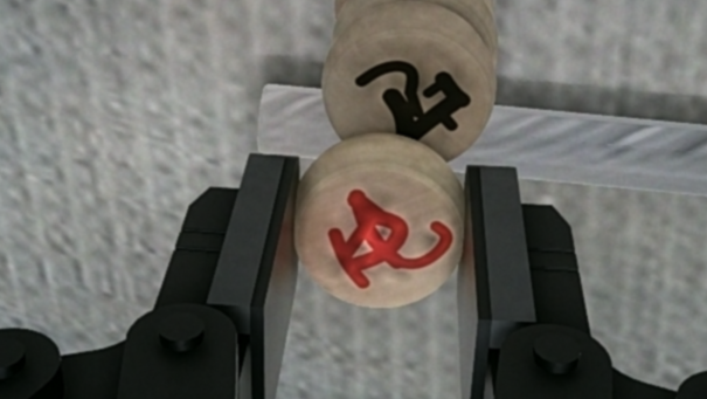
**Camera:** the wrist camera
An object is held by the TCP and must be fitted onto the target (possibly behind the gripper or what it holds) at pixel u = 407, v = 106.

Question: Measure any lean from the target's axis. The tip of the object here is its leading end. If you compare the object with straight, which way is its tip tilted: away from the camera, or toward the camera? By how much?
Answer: Away from the camera, 5 degrees
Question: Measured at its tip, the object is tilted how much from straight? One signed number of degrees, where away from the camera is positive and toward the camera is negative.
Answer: +5°
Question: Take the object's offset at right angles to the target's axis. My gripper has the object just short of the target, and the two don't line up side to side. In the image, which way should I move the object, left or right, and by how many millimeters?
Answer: Right, 3 mm
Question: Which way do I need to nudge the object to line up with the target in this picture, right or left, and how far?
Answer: Right, 3 mm
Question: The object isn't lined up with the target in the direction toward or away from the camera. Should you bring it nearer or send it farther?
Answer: Nearer
